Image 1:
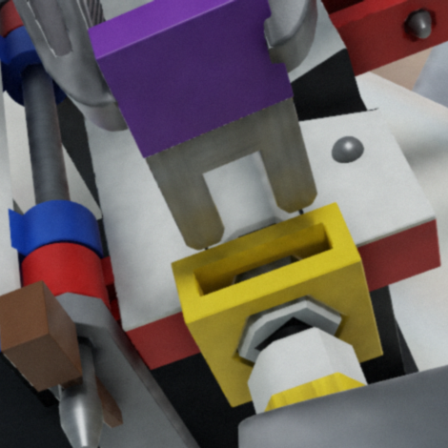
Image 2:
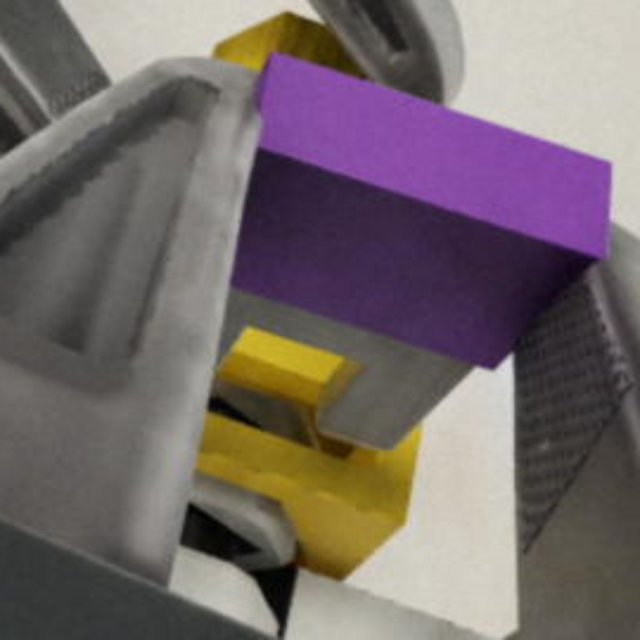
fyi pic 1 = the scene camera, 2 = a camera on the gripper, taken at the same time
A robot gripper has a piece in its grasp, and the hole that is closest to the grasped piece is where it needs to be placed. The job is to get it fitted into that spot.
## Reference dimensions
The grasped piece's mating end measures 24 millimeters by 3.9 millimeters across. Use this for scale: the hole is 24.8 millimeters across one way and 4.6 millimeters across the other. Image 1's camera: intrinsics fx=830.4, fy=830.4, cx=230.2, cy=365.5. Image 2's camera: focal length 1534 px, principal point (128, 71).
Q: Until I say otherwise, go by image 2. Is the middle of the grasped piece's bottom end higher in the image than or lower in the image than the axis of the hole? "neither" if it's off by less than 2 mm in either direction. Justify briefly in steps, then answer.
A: Lower end at (252, 403), hole at (253, 392)
Gap along the axis ≈ 5.0 mm
Pushed straight in, it lands at (236, 425)
Its miss has a component of 34.9 px down in the image
Scale that way ≈ 10.48 px/mm
Offset = 34.9 / 10.48 = 3.3 mm
=> lower
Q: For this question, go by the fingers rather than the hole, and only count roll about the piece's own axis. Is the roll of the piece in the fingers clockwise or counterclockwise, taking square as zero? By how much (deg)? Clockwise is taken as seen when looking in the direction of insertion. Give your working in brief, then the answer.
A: Across its lower end, its midline runs from (129, 363) to (375, 442)
Square in the fingers, that would run from (133, 350) to (372, 455)
So it's rolled about 7° counterclockwise
=> 7° counterclockwise
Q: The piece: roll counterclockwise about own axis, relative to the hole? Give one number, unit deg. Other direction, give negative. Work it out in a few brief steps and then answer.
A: Across its lower end, its midline runs from (129, 363) to (375, 442)
Matched to the hole, that would run from (130, 358) to (374, 447)
So it's rolled about 2° counterclockwise
=> 2
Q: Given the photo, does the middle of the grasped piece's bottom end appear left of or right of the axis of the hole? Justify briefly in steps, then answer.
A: Lower end at (252, 403), hole at (253, 392)
Gap along the axis ≈ 5.0 mm
Pushed straight in, it lands at (236, 425)
Its miss has a component of 18.5 px left
Scale that way ≈ 10.74 px/mm
Offset = 18.5 / 10.74 = 1.7 mm
=> left
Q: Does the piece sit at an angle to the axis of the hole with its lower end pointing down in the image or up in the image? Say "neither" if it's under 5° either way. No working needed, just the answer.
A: neither
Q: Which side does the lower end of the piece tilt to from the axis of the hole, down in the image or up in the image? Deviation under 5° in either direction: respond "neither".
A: neither
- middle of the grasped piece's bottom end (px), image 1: (253, 224)
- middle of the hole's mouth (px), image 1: (261, 259)
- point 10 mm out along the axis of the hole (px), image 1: (247, 221)
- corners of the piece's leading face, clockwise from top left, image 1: (192, 243), (311, 195), (316, 205), (195, 254)
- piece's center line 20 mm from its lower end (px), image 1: (220, 136)
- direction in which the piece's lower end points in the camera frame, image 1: [0.28, 0.55, 0.79]
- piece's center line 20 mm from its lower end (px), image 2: (326, 303)
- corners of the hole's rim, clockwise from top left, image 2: (134, 316), (387, 407), (376, 470), (116, 376)
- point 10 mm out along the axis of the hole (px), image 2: (286, 345)
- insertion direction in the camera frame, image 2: [-0.22, 0.57, 0.79]
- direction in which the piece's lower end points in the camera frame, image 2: [-0.21, 0.55, 0.80]
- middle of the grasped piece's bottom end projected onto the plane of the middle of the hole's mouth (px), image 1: (260, 243)
